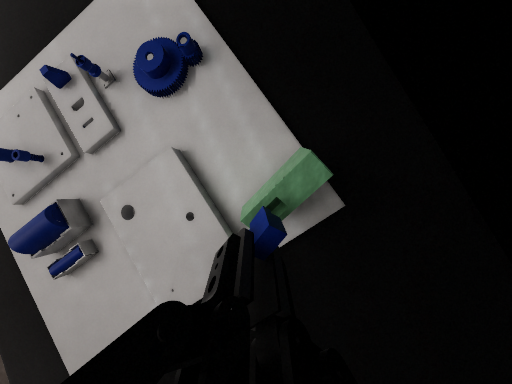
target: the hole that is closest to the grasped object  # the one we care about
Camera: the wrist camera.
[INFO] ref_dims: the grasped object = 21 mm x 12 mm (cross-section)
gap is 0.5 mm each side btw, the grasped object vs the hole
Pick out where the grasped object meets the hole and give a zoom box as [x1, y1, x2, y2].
[210, 170, 310, 270]
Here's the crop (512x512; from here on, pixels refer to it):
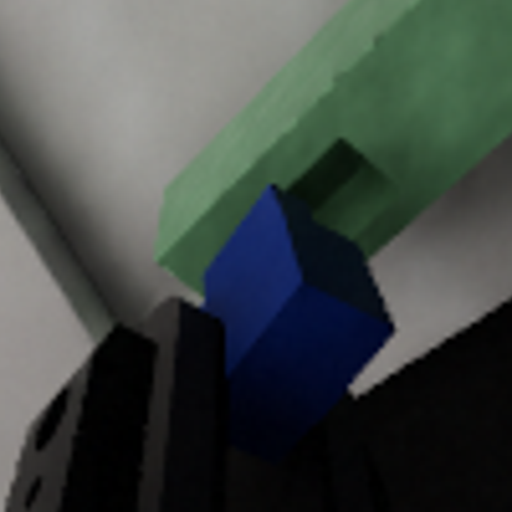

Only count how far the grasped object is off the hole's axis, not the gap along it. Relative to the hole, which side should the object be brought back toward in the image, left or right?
Right
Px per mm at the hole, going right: 6.8
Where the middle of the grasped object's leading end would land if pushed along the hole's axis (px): (256, 208)
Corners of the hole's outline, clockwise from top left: (235, 238), (341, 136), (404, 191), (299, 287)
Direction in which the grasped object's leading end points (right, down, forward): [-0.09, -0.38, 0.92]
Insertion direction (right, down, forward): [-0.02, -0.36, 0.93]
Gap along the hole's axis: 0.0098 m

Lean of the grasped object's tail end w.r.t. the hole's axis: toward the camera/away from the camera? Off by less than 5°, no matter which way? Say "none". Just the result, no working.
none

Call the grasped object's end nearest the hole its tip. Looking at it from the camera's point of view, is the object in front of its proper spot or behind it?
front

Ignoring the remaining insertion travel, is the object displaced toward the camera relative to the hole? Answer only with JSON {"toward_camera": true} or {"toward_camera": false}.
{"toward_camera": true}

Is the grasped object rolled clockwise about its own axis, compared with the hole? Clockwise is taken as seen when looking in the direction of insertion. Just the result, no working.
No

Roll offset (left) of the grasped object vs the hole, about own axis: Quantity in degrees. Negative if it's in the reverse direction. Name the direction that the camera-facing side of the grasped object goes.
9
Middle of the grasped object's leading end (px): (259, 242)
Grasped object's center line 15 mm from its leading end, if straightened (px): (266, 309)
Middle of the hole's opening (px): (319, 215)
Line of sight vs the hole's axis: 30°
